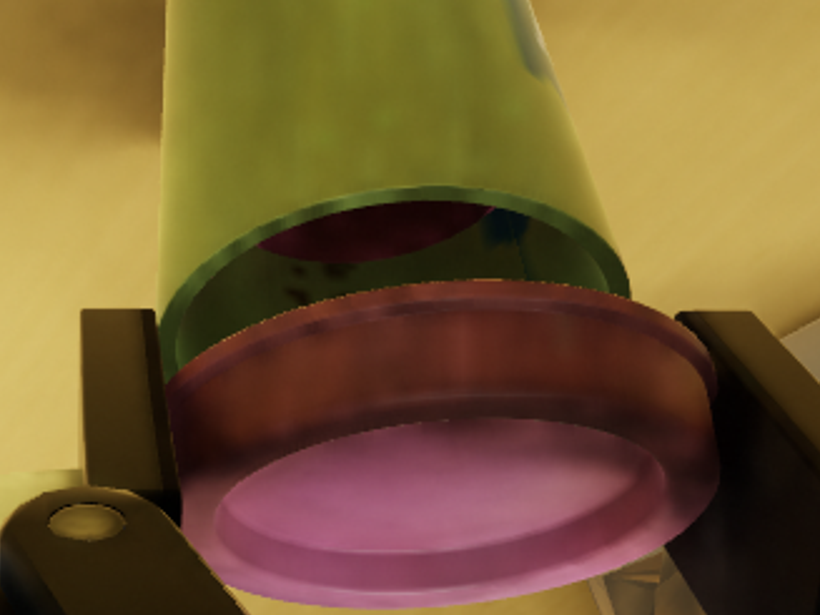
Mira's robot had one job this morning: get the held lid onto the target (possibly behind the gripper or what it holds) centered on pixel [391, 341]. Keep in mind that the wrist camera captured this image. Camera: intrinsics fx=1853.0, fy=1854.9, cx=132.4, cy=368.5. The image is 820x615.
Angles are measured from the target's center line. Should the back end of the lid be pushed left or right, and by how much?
Right, 2°
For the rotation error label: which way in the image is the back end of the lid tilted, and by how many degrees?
Left, 2°
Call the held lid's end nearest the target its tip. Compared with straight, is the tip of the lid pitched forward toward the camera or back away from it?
The tip is pitched forward toward the camera.
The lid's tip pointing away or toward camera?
toward
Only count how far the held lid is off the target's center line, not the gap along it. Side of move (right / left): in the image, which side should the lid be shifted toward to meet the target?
Left
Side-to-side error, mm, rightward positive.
2.0 mm
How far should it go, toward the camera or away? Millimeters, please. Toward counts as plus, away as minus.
-6.5 mm
